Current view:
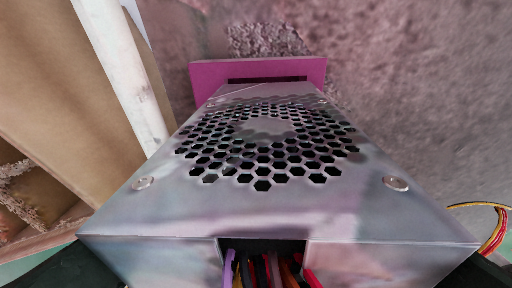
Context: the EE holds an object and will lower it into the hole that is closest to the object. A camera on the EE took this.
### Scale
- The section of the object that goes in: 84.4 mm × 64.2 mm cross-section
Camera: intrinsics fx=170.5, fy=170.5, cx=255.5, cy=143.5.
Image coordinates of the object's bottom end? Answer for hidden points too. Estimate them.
(266, 114)
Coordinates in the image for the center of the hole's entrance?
(265, 108)
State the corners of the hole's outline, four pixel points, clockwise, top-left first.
(223, 78), (307, 75), (301, 133), (230, 136)
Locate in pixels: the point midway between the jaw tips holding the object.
(264, 214)
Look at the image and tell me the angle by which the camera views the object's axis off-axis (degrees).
21
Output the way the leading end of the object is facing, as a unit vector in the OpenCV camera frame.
[0.05, -0.52, 0.85]
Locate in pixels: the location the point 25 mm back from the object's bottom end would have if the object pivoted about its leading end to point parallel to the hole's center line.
(268, 123)
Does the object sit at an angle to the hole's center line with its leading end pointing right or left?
Right
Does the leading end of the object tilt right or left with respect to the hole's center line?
Right
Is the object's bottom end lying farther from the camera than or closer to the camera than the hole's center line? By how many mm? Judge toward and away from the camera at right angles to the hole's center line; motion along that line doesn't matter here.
2.5 mm farther
